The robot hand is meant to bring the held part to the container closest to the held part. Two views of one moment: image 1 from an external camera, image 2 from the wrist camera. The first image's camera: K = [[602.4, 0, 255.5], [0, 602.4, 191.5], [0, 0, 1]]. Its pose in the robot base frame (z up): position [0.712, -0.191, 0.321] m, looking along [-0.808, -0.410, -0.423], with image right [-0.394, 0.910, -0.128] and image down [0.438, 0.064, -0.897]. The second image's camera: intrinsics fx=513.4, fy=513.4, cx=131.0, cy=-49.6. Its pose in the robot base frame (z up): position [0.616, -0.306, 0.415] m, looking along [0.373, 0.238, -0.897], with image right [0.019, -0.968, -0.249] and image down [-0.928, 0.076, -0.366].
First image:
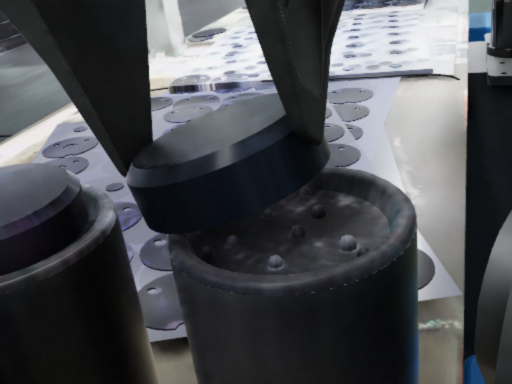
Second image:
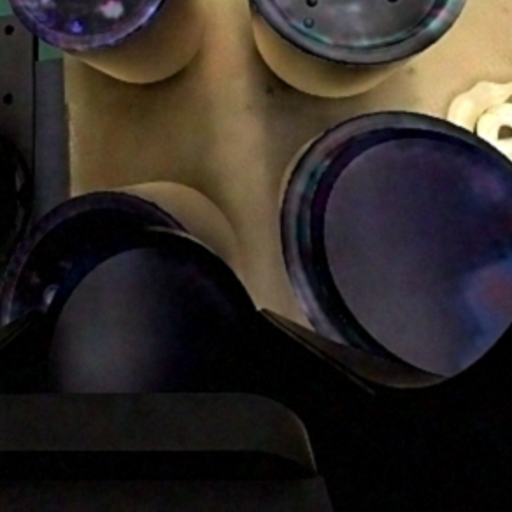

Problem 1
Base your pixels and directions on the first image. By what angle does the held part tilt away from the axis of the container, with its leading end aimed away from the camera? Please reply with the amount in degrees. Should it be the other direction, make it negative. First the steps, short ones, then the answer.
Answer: Leading end at (237, 182)
10 mm back along its center line: (224, 152)
If it were straight, that would be at (232, 151)
The difference has a component of 1.1 px away from the camera
At about 1.23 px/mm, that's 1.1 / 1.23 = 0.9 mm
Its tail end leans asin(0.9 / 10) = 5° that way, so its leading end points towards the camera
Answer: -5
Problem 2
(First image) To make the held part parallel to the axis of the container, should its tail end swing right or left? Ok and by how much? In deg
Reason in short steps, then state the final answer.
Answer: Leading end at (237, 182)
10 mm back along its center line: (224, 152)
If it were straight, that would be at (232, 151)
The difference has a component of 7.9 px left
At about 3.42 px/mm, that's 7.9 / 3.42 = 2.3 mm
Its tail end leans asin(2.3 / 10) = 13° that way, so its leading end points right
Answer: right, 13°
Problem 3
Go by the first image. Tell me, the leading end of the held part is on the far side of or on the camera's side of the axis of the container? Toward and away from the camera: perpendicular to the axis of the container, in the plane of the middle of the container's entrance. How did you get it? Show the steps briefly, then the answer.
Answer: The first image: leading end at (237, 182), container at (288, 214)
The second image: leading end at (150, 346), container at (104, 325)
Let g be the gap along the axis, d the offset away from the first image's camera, and s the offset to the right in the first image
s ≈ -13.8 mm
In the first image it looks 11.2 mm out along the axis: 0.89 g + 0.46 d + 0.02 s = 11.2
In the second image it looks 11.6 mm across the axis (down is positive): 0.97 d - 0.26 s = 11.6
Solving: g = 8.6 mm, d = 8.3 mm
Answer: far side
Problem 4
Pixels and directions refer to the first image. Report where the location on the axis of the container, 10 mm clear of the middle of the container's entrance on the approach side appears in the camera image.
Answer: (284, 183)
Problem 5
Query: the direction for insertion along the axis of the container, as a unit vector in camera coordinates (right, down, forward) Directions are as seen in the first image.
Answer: [0.13, 0.90, 0.42]
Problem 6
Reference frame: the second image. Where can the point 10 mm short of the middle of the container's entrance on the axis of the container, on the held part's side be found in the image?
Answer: (93, 335)
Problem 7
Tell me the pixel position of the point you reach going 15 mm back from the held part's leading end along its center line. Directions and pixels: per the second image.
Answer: (152, 365)
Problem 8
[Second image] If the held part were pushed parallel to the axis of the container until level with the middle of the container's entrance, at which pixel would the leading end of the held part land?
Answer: (157, 336)
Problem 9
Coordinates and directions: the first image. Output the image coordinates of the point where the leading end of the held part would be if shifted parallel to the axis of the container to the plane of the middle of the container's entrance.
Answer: (241, 208)
